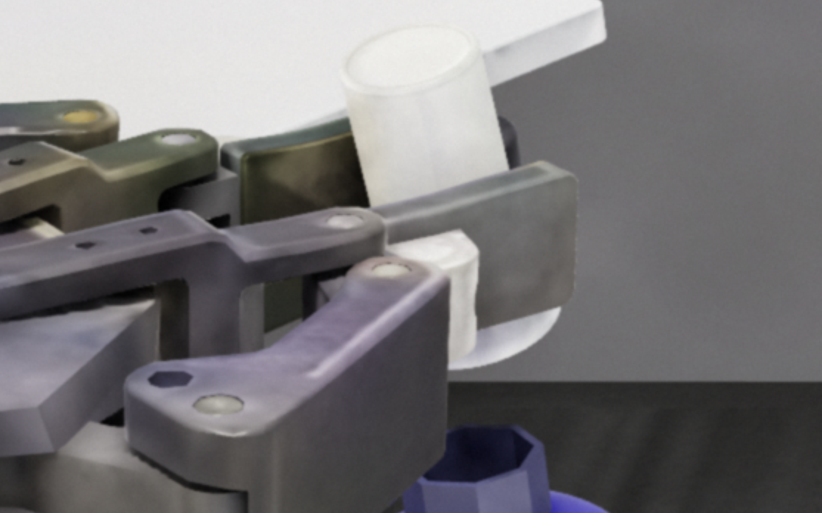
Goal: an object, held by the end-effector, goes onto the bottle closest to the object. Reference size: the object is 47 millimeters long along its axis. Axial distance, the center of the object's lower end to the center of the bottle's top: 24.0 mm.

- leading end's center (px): (471, 318)
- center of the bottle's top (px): (470, 454)
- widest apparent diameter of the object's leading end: 183 px
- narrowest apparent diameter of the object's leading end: 97 px
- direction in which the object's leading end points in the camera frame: [0.19, 0.83, 0.52]
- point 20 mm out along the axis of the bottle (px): (454, 340)
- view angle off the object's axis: 58.3 degrees
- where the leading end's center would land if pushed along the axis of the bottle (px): (489, 455)
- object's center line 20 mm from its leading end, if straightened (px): (455, 199)
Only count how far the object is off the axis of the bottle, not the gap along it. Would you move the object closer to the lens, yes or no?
No
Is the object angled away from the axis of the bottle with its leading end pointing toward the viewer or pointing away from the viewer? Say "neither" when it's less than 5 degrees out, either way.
away
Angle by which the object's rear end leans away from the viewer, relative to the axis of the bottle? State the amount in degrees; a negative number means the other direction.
-8.5
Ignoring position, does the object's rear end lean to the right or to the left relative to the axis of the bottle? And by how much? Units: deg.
4.7 degrees left
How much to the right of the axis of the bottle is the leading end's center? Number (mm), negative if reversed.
3.0
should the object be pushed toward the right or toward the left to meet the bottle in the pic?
toward the left
